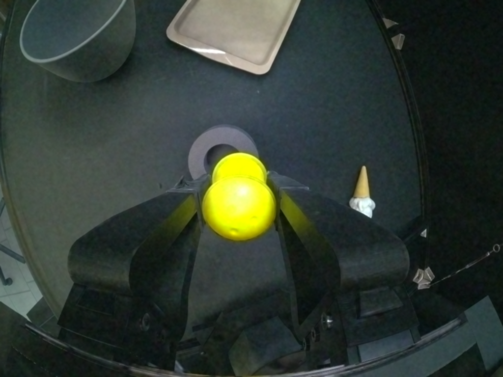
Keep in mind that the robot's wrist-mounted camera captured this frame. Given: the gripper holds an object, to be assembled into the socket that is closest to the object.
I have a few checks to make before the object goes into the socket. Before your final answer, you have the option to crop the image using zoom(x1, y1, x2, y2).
zoom(130, 90, 290, 250)
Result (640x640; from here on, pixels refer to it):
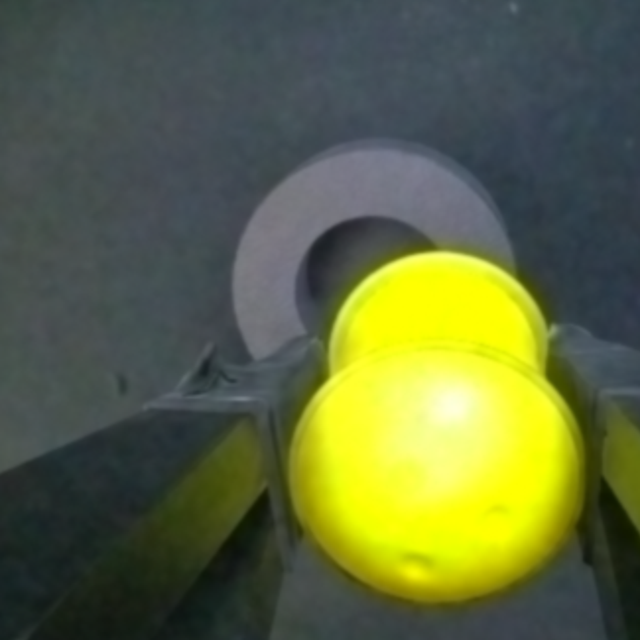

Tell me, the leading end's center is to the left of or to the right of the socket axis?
Right

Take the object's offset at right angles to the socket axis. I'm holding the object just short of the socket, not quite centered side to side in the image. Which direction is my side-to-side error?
Rightward.

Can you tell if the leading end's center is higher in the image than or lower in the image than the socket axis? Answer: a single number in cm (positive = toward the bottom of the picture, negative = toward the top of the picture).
-0.8

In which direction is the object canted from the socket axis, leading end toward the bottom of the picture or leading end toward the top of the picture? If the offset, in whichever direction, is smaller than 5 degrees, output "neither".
neither
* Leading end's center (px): x=440, y=359
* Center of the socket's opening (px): x=373, y=294
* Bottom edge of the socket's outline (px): x=376, y=368
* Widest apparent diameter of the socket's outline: 159 px
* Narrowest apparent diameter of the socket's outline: 151 px
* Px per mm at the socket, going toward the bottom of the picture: 4.2
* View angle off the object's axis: 19 degrees
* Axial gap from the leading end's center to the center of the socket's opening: 6.6 cm
